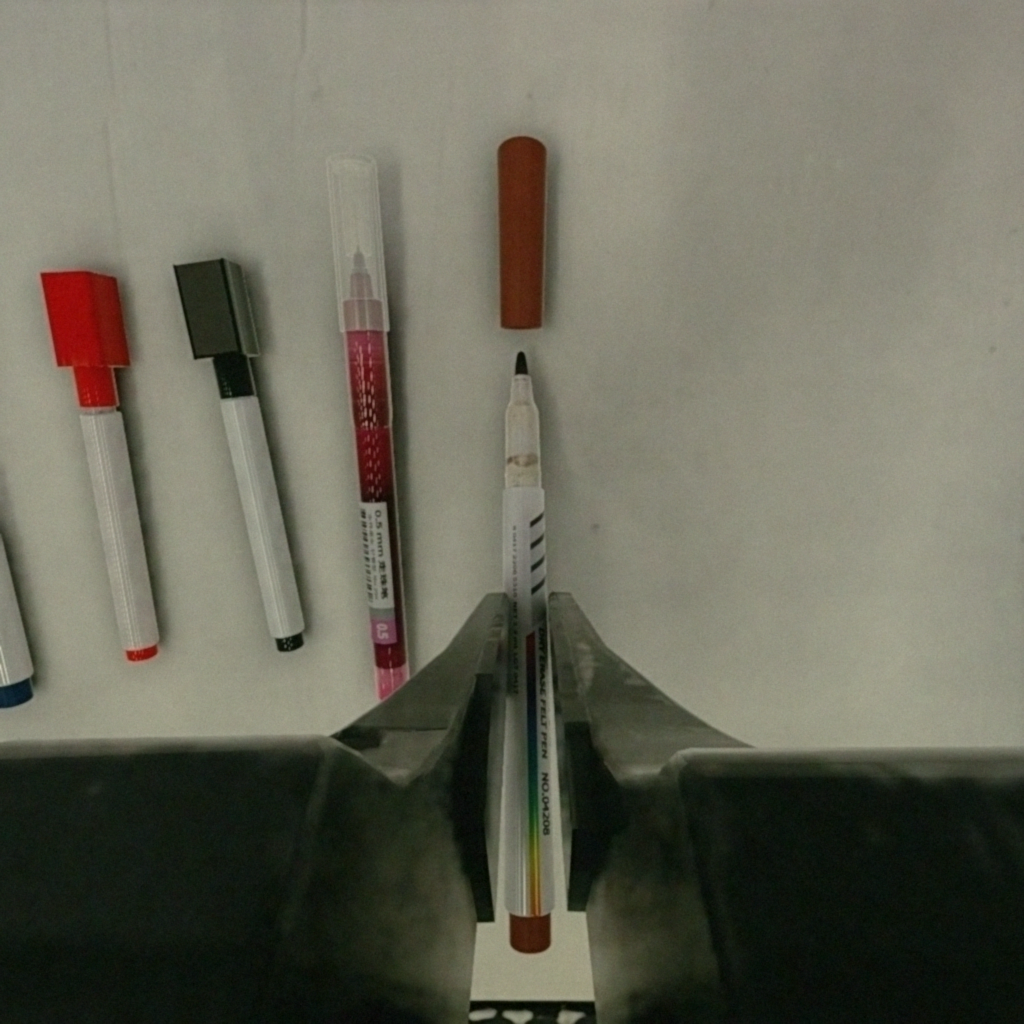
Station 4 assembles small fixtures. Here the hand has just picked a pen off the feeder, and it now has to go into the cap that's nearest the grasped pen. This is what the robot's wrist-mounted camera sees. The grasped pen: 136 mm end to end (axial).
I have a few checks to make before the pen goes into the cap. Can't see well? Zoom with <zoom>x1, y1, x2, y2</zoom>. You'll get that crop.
<zoom>430, 320, 590, 480</zoom>
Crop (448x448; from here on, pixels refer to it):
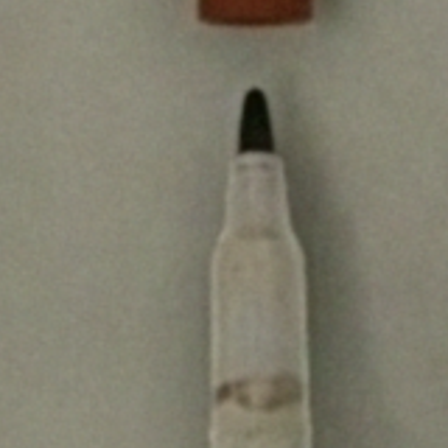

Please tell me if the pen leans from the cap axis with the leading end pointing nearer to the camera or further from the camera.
Further

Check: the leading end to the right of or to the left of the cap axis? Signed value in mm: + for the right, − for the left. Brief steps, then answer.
Leading end at [254, 88], cap at [256, 23]
Gap along the axis ≈ 5.7 mm
Pushed straight in, it lands at [255, 23]
Its miss has a component of 0.8 px to the left
Scale that way ≈ 11.04 px/mm
Offset = 0.8 / 11.04 = 0.1 mm
Answer: -0.1

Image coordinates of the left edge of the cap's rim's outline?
[204, 23]

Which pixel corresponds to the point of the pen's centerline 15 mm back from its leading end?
[257, 244]
